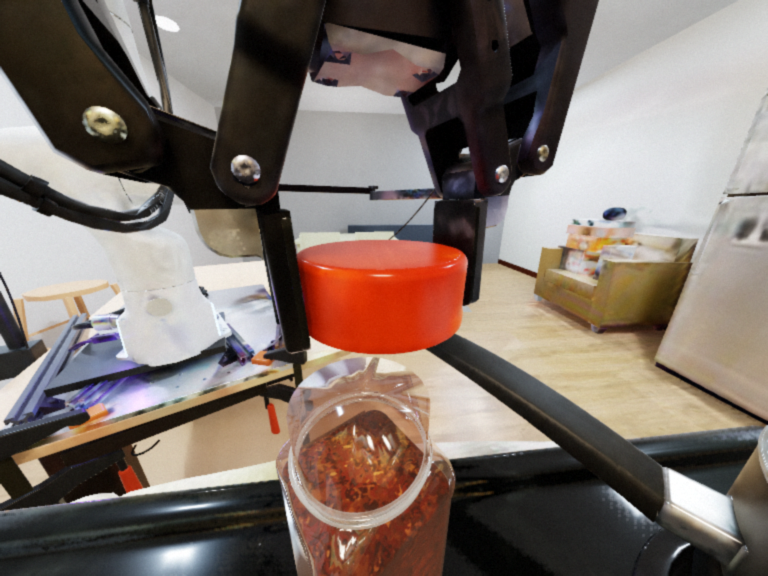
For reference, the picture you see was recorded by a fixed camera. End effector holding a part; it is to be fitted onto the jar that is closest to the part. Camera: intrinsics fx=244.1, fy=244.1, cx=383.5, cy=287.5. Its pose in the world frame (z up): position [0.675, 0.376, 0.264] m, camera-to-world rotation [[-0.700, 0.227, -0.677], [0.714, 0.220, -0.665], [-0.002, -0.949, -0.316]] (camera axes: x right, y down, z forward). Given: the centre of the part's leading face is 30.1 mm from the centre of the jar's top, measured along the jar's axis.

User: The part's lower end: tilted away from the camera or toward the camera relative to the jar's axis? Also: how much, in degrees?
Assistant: 0°
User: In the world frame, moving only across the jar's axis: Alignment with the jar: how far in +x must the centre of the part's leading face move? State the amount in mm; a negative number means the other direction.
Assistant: +12.0
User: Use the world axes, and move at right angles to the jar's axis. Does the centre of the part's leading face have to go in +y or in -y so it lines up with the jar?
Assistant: +y
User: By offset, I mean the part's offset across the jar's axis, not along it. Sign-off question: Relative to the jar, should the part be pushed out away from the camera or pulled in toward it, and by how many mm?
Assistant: In toward the camera, 8.6 mm
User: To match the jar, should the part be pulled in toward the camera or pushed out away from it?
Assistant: Pulled in
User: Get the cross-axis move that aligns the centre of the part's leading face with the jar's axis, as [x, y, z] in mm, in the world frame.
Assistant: [12.0, 0.8, 0.0]
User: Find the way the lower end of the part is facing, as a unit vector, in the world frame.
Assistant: [0.00, -0.01, -1.00]
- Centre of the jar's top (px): [360, 396]
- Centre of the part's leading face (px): [381, 310]
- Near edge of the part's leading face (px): [387, 355]
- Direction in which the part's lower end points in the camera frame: [0.00, 0.95, 0.32]
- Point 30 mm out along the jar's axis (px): [357, 321]
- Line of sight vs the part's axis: 66°
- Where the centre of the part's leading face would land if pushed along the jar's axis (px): [381, 379]
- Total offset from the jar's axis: 12.0 mm
